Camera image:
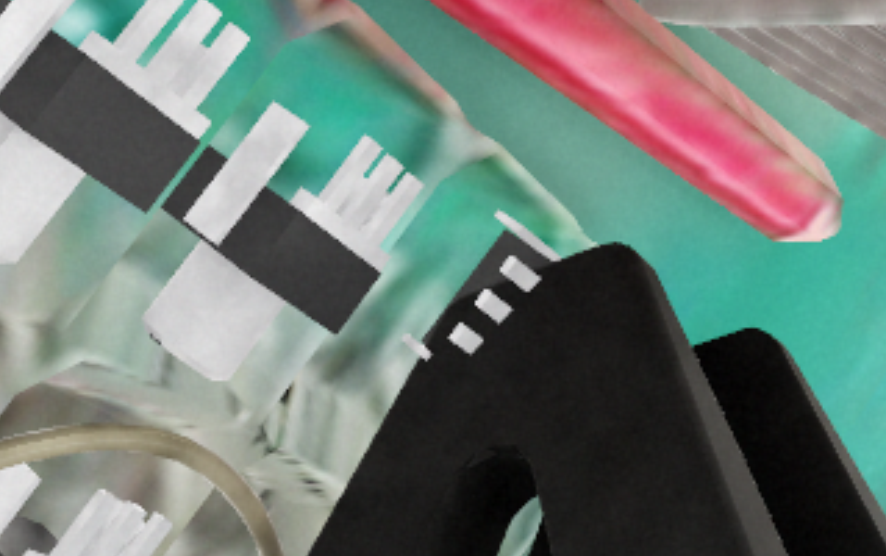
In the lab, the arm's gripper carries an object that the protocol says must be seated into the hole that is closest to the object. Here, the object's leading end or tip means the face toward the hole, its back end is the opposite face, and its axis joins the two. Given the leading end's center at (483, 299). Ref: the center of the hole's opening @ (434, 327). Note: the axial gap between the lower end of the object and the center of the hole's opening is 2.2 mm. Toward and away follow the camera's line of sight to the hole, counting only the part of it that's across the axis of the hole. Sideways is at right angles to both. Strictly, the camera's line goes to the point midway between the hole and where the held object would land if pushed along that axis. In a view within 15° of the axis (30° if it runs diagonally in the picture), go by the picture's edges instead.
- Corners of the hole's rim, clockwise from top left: (478, 136), (582, 243), (394, 502), (262, 424)
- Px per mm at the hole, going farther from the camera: 8.2
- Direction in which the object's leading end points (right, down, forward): [-0.56, -0.29, 0.78]
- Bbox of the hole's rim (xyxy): [262, 136, 582, 502]
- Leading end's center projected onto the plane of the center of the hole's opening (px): (462, 285)
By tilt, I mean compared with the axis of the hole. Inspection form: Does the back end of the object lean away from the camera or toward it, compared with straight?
The back end leans 14.7° toward the camera.
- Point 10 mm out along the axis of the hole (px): (535, 400)
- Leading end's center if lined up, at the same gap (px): (455, 342)
